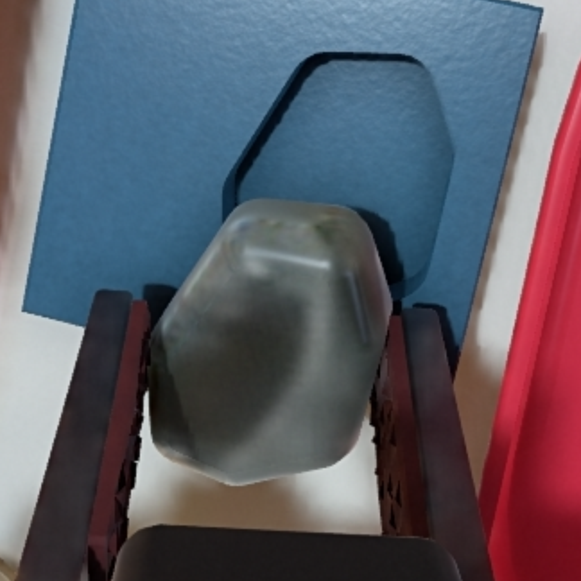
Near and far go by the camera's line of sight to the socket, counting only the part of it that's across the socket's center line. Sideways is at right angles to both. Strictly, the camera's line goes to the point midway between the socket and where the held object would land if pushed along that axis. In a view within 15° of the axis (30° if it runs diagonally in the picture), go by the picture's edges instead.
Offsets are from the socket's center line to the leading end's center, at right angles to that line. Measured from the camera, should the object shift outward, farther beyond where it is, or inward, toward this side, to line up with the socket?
Inward
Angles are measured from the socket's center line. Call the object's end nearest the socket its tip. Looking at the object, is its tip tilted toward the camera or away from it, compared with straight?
toward
